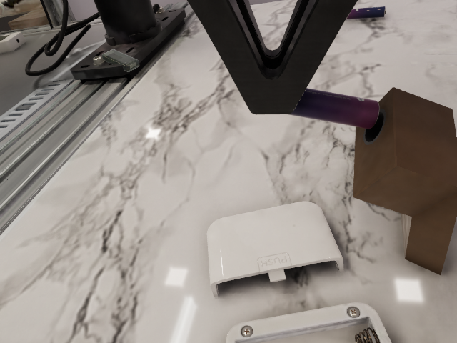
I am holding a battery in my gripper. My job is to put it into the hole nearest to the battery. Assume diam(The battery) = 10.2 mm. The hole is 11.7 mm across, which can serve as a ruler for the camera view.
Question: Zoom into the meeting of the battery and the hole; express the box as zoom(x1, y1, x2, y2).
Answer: zoom(260, 50, 430, 220)
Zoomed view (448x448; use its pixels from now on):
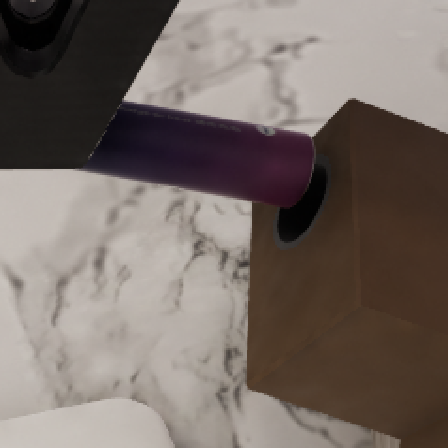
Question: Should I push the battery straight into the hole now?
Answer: No. Swing the battery's back end 9° toward the top of the picture and 2° to the near side, pivoting on its leading end. Move the battery 4 mm toward the bottom of the picture and 3 mm to the far side. Then push it straight in.
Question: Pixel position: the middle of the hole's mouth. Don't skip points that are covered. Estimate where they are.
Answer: (301, 202)
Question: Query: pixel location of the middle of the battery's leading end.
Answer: (301, 171)
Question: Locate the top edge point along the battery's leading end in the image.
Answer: (311, 133)
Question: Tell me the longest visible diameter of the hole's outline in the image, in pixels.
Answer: 86 px
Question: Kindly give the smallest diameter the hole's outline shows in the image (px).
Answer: 36 px
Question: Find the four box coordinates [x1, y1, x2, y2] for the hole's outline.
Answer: [277, 162, 326, 242]
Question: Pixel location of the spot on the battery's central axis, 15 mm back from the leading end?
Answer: (192, 152)
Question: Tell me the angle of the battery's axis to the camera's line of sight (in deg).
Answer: 69°
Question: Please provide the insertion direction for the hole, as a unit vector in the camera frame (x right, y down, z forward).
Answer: [0.95, 0.31, 0.11]
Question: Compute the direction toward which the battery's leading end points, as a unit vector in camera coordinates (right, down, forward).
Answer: [0.98, 0.17, 0.02]
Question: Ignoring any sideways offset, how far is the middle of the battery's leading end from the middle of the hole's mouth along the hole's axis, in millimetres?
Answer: 3 mm
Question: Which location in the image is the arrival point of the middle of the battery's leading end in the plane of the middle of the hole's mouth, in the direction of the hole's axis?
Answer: (322, 179)
